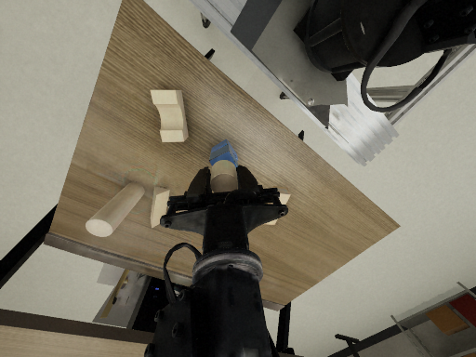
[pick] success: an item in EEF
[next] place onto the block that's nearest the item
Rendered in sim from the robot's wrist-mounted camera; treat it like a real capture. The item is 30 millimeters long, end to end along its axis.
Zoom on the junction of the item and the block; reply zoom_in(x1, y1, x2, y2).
zoom_in(160, 130, 260, 230)
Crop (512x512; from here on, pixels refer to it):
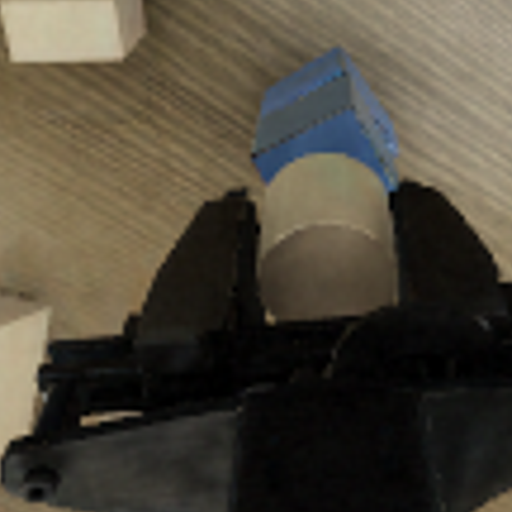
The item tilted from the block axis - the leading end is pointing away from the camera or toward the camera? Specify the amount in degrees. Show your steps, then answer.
If it were straight, the item would be seen about 25° from end-on
It's seen about 30° from end-on
Its tail end leans 30 - 25 = 5° away from the camera, so its leading end points toward the camera
Answer: Toward, 5 degrees
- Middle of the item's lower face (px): [326, 209]
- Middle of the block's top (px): [327, 181]
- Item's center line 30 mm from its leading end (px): [328, 284]
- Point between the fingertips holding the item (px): [327, 228]
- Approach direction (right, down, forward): [-0.09, -0.46, 0.88]
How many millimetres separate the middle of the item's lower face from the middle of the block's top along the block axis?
Can't tell exactly at this size: roughly 3 to 25 mm. A closer look would settle it.
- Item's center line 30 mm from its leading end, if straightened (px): [328, 271]
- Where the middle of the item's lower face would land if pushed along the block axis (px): [326, 183]
